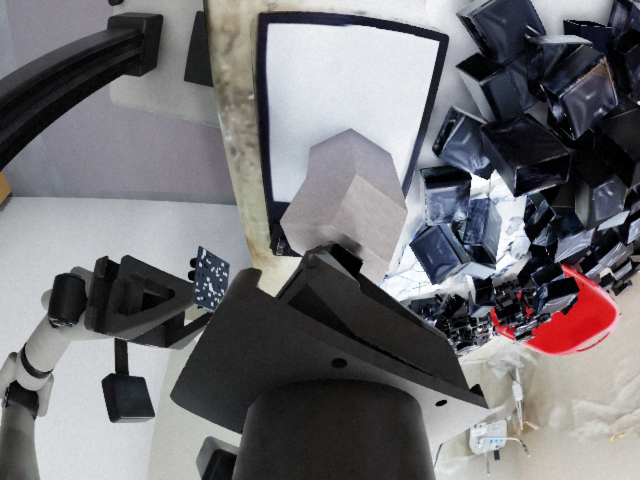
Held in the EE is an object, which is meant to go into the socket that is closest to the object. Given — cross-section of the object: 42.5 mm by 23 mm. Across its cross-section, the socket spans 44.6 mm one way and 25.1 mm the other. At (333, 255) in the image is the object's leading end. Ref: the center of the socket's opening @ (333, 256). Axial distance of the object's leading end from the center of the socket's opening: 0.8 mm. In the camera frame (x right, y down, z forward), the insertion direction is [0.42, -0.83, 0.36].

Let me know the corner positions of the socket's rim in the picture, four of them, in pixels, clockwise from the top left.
(306, 251), (331, 239), (365, 260), (334, 268)
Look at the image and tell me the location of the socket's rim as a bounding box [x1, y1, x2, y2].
[306, 239, 365, 268]
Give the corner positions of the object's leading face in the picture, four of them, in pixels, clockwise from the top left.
(305, 249), (337, 241), (365, 262), (329, 266)
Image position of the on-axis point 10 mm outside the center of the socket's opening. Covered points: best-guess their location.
(327, 269)
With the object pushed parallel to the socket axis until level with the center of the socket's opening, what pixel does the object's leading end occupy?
(333, 254)
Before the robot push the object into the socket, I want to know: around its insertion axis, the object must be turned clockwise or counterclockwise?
Counterclockwise
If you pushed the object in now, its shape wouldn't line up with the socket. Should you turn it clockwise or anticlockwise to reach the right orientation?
Turn it anticlockwise.
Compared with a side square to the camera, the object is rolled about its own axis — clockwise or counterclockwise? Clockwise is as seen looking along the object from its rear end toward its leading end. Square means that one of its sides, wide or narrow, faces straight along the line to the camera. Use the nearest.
clockwise
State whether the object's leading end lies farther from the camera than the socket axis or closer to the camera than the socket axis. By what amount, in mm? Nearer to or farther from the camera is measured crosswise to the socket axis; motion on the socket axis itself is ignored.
2.6 mm closer
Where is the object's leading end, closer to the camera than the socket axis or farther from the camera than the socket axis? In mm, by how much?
2.6 mm closer
